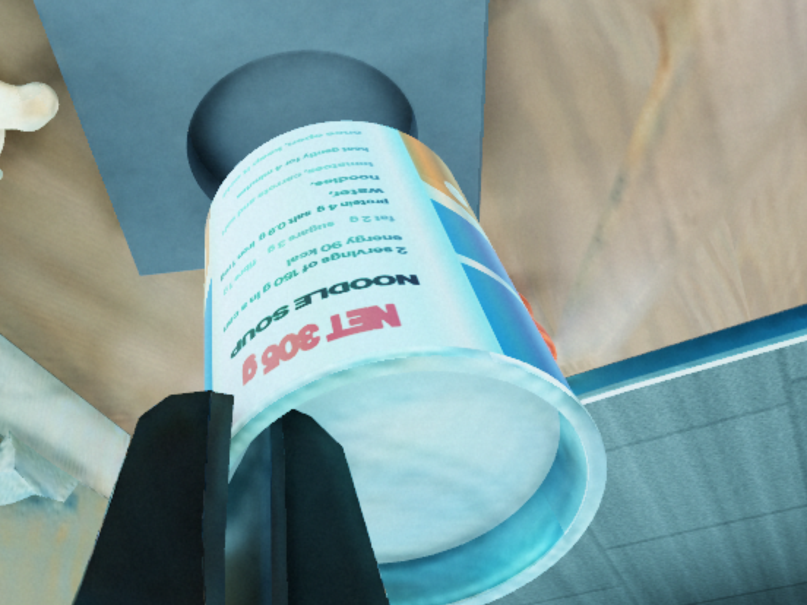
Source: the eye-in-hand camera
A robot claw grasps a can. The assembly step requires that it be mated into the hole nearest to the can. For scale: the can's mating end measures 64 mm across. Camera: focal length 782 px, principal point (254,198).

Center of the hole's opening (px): (301,150)
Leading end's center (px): (334,238)
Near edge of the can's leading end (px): (323,121)
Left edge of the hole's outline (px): (188,161)
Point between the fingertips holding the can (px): (227,431)
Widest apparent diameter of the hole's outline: 231 px
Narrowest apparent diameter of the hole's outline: 181 px
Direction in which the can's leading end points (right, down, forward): [-0.05, -0.51, 0.86]
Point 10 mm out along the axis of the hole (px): (303,173)
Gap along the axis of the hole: 36.2 mm
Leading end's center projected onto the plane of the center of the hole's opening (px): (324,146)

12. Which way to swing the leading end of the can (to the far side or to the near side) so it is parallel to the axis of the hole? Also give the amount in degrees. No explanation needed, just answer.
Near side, 11°

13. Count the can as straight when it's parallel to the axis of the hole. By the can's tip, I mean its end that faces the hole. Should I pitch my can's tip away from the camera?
No.

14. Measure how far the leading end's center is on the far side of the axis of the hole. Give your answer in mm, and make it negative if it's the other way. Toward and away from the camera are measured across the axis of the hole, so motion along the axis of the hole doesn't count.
-0.4

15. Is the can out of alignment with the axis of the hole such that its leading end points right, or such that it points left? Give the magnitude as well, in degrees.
Left, 4°

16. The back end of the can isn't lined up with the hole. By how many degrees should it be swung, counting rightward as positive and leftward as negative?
-4°
